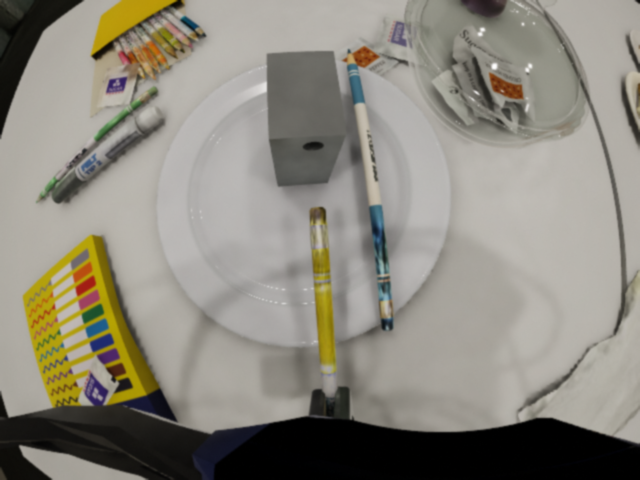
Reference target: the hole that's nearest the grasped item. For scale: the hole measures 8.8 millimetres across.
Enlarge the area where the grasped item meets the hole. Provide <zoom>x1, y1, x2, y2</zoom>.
<zoom>210, 80, 430, 300</zoom>
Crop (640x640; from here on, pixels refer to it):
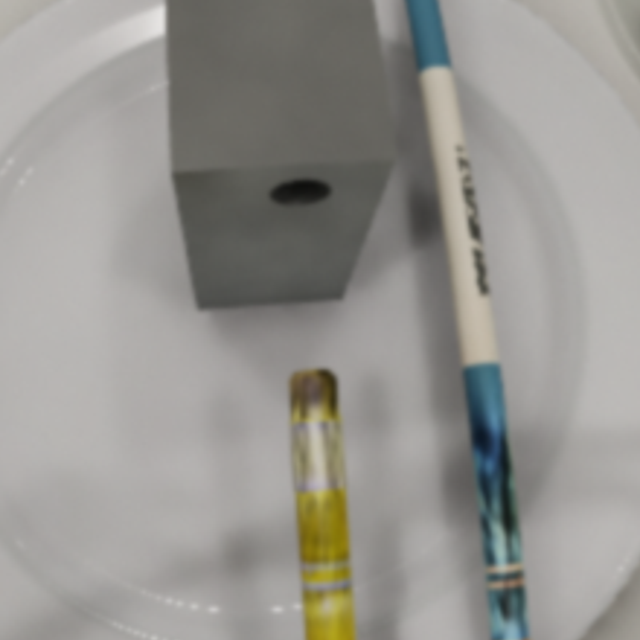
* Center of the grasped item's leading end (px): [312, 371]
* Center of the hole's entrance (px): [300, 193]
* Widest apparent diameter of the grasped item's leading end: 48 px
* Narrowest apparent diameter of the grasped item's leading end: 5 px
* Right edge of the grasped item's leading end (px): [336, 370]
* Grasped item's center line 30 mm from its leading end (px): [326, 580]
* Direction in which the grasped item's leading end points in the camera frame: [-0.07, -1.00, -0.02]
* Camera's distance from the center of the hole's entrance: 12.3 cm
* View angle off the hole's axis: 66°
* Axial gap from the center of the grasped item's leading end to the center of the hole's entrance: 25.4 mm
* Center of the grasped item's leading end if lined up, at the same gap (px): [317, 363]
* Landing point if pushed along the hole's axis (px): [296, 207]
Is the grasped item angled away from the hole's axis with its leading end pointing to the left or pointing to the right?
Right
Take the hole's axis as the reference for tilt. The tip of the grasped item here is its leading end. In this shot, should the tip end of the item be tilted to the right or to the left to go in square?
It should be tilted to the left.
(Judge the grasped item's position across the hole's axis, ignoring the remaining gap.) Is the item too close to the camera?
No.
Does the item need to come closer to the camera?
Yes.
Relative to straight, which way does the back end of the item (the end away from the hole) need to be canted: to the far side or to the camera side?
Camera side
